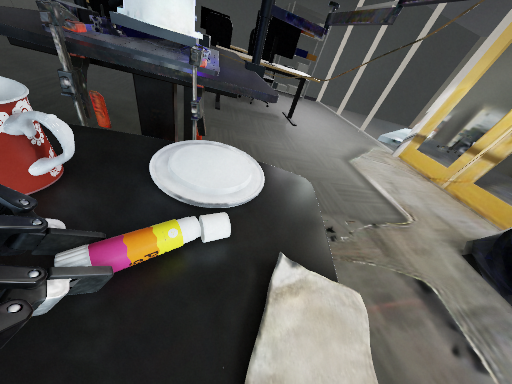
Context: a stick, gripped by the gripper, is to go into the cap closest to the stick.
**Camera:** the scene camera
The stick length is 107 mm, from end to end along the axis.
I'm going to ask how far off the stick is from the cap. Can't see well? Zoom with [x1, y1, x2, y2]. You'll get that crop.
[80, 140, 240, 300]
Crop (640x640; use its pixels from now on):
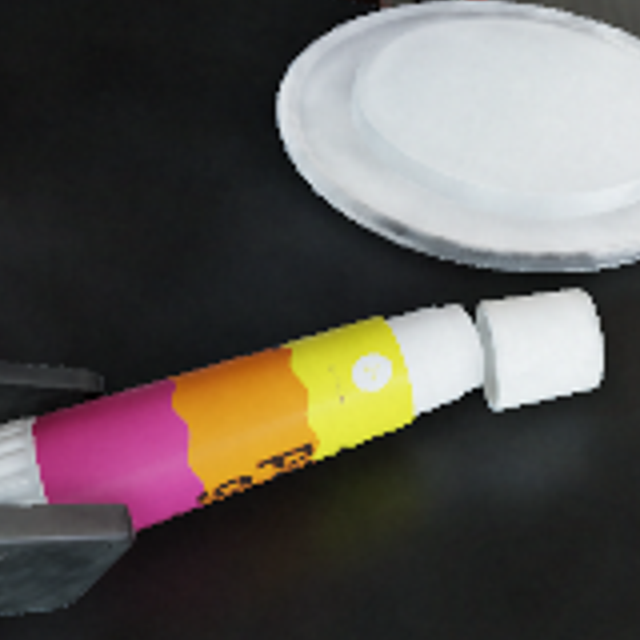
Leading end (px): (467, 344)
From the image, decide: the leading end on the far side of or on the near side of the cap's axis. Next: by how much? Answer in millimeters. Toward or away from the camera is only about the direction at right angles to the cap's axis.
Can't tell exactly from this view: somewhere between 17.0 mm to the near side and 10.0 mm to the far side. I'd look again from closer, or from another side.
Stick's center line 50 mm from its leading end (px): (267, 413)
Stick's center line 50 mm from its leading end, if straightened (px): (261, 380)
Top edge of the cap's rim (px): (479, 306)
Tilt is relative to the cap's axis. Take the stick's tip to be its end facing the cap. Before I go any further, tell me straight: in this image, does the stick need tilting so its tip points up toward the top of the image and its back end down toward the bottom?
No
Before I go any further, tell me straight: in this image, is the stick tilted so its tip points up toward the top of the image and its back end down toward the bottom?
Yes
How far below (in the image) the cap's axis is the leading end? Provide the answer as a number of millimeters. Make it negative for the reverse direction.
-4.2
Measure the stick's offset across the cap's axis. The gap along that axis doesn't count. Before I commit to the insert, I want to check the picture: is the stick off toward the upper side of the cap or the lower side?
It's off toward the upper side in the picture.
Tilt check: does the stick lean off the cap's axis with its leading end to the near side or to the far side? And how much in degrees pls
Far side, 10 degrees
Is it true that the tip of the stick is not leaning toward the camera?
Yes
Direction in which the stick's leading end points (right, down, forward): [0.75, -0.21, 0.62]
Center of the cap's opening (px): (486, 356)
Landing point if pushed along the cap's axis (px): (483, 341)
